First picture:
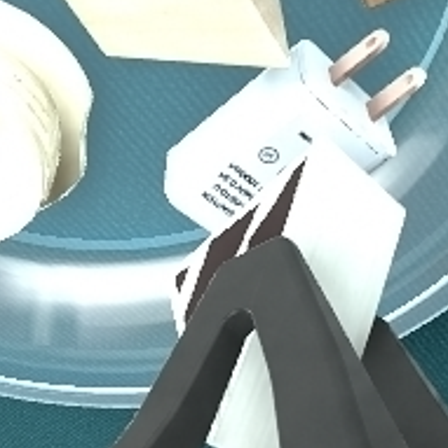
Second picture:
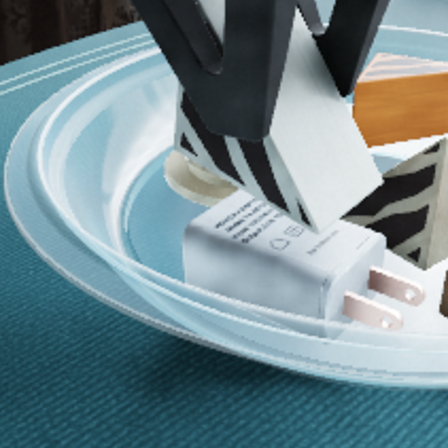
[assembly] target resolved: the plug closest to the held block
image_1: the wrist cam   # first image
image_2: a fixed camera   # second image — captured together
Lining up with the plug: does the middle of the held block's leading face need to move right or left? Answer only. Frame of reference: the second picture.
right

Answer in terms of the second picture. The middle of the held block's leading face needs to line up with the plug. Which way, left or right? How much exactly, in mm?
right, 1.6 mm

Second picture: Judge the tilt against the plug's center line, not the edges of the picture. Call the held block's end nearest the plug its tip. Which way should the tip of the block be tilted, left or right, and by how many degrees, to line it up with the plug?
Right, 9 degrees

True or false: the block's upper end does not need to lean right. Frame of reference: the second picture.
true

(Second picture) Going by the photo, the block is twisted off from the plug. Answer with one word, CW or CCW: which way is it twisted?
CW

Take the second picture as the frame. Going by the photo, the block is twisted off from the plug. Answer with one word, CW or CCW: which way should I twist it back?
CCW

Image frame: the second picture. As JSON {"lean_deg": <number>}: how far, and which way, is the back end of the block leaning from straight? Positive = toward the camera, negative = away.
{"lean_deg": 10}

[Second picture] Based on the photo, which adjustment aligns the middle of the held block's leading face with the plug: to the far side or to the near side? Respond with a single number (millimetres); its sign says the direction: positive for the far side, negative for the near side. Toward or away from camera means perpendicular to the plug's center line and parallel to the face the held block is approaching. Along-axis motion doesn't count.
0.7

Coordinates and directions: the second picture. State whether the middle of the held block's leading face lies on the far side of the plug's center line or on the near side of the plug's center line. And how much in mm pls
near side, 0.7 mm
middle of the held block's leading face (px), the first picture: (287, 243)
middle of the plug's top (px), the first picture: (280, 181)
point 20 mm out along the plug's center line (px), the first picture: (287, 247)
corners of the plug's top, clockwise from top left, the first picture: (166, 204), (316, 83), (397, 157), (250, 263)
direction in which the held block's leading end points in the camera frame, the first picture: [-0.29, -0.43, 0.86]
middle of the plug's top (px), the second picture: (284, 227)
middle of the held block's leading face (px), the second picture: (278, 165)
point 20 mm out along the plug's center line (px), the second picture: (285, 153)
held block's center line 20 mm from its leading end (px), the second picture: (293, 92)
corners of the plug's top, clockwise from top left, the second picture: (182, 224), (244, 183), (386, 231), (334, 282)
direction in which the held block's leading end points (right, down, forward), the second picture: [-0.16, 0.63, 0.76]
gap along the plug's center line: 17.2 mm
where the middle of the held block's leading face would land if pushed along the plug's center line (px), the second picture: (277, 228)
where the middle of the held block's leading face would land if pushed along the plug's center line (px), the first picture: (281, 187)
